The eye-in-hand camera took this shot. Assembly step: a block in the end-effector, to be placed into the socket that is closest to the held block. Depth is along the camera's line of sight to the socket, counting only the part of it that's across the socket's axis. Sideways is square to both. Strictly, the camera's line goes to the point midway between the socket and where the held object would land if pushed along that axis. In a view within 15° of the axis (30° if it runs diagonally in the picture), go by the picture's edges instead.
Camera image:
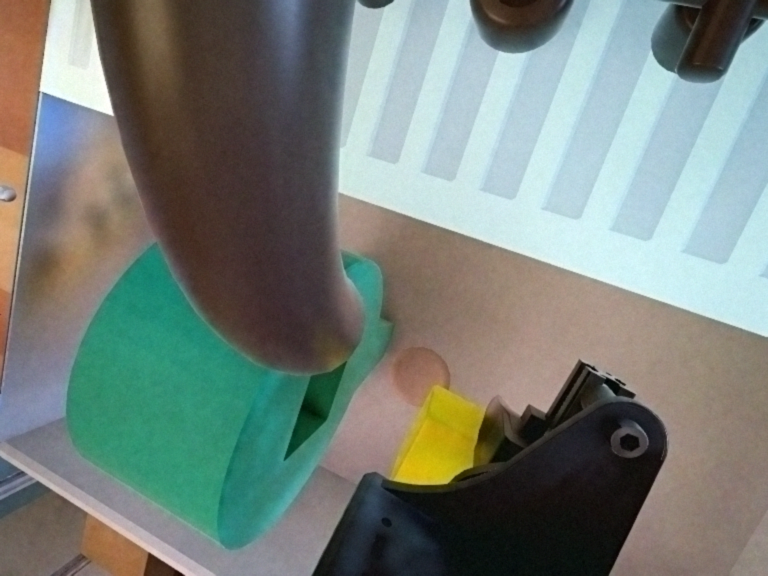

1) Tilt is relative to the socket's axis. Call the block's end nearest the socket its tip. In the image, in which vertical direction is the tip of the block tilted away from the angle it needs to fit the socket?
Up
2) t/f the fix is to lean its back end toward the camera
true
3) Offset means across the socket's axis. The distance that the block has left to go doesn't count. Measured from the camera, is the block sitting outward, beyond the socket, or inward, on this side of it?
Inward
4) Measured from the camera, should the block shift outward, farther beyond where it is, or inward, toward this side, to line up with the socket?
Outward
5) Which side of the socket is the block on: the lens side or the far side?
the lens side
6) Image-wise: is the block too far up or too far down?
Too far up
